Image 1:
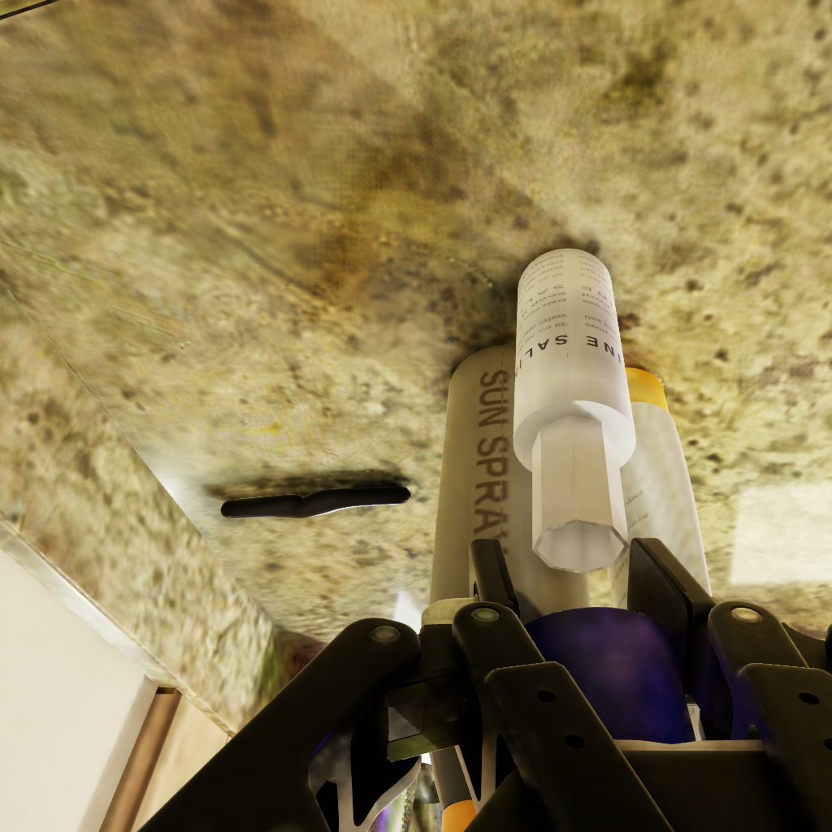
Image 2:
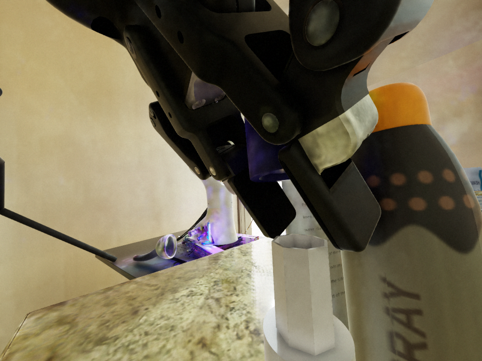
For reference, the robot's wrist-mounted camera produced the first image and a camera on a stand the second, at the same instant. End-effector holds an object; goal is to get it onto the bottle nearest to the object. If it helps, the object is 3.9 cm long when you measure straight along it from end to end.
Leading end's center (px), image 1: (585, 647)
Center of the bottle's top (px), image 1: (579, 548)
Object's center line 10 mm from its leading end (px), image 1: (593, 693)
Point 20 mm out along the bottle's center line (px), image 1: (584, 620)
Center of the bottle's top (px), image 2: (299, 240)
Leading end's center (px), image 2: (290, 175)
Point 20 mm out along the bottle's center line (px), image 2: (296, 194)
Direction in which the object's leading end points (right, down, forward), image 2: [0.10, 0.98, -0.16]
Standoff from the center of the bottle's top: 29 mm
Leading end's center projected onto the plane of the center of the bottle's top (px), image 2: (294, 242)
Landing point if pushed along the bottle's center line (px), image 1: (578, 539)
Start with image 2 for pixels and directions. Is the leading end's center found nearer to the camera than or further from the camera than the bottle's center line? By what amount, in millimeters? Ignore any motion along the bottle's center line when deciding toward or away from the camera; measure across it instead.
3 mm nearer
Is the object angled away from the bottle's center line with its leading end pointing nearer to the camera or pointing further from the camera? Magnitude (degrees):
4° nearer
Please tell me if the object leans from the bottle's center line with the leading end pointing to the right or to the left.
Right
